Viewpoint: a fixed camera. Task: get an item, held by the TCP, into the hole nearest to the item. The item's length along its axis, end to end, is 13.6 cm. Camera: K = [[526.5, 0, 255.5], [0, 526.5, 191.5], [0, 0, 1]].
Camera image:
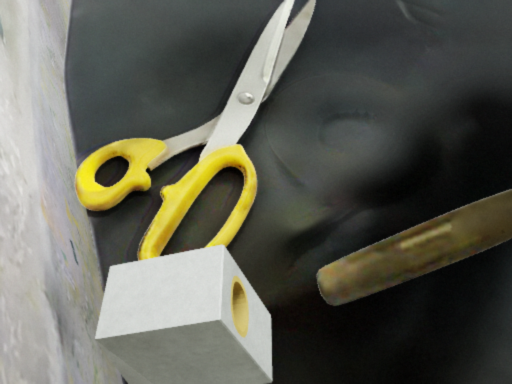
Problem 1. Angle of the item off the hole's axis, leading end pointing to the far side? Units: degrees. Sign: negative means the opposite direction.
6
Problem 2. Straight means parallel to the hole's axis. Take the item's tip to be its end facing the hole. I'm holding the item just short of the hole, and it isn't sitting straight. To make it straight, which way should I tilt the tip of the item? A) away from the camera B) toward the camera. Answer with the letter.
B
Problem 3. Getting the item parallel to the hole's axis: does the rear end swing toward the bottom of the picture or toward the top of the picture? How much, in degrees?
down, 12°
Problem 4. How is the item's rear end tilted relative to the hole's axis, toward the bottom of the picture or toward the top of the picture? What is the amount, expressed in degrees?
up, 12°
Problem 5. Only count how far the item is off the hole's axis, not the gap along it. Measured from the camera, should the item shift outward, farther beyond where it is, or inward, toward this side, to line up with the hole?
Outward
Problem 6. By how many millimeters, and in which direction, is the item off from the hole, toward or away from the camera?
12.2 mm toward the camera
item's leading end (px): (321, 289)
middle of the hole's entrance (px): (240, 306)
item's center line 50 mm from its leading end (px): (483, 224)
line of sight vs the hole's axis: 72°
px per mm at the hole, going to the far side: 0.9
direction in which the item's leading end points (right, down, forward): [-0.86, 0.42, 0.29]
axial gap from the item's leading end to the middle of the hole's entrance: 30.7 mm
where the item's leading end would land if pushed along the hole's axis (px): (227, 304)
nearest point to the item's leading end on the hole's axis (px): (328, 291)
